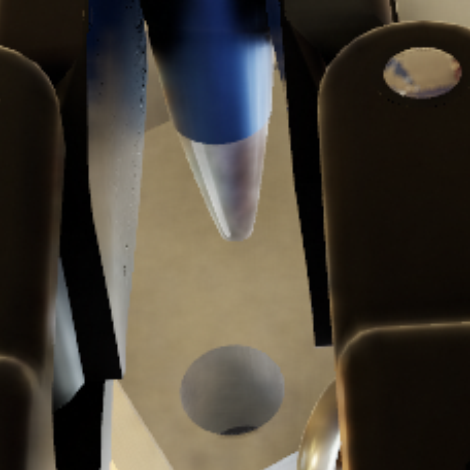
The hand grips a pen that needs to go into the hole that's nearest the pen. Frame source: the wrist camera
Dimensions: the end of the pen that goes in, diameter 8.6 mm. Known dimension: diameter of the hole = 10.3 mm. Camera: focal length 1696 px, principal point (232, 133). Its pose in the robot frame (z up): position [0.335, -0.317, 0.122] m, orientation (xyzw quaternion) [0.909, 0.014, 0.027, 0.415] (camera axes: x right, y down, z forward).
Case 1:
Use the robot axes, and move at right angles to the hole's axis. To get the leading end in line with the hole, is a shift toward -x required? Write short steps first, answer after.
Move to the right ≈ -2.6 mm, along [0.99, 0.13, -0.09]
Move away from the viewer ≈ -3.5 mm, along [-0.09, -0.01, -1.00]
x: -2.6 × 0.99 + -3.5 × -0.09 = -2.3 mm
Answer: Yes

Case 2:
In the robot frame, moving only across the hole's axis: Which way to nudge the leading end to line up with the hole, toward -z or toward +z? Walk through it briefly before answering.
Move to the right ≈ -2.6 mm, along [0.99, 0.13, -0.09]
Move away from the viewer ≈ -3.5 mm, along [-0.09, -0.01, -1.00]
z: -2.6 × -0.09 + -3.5 × -1.0 = 3.7 mm
Answer: +z

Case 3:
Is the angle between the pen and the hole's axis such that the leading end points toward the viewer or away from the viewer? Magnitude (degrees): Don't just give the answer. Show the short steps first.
Leading end at (236, 232)
20 mm back along its center line: (214, 66)
If it were straight, that would be at (215, 83)
The difference has a component of 17.7 px away from the viewer
At about 9.0 px/mm, that's 17.7 / 9.0 = 2.0 mm
Its tail end leans asin(2.0 / 20) = 6° that way, so its leading end points toward the viewer
Answer: Toward, 6 deg

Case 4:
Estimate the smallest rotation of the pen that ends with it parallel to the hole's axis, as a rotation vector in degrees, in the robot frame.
[6, 1, 0]

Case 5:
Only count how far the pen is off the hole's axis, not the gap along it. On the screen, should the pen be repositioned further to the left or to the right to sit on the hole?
It should be repositioned further to the left.

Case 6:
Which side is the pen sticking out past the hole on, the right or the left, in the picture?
right

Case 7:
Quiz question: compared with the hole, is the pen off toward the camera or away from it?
Away from it
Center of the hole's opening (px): (232, 389)
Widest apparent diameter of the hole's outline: 105 px
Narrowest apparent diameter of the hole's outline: 90 px
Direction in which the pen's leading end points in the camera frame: [0.09, 0.72, 0.69]
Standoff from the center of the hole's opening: 20.1 mm
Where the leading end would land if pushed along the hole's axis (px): (254, 355)
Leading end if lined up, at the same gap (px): (212, 267)
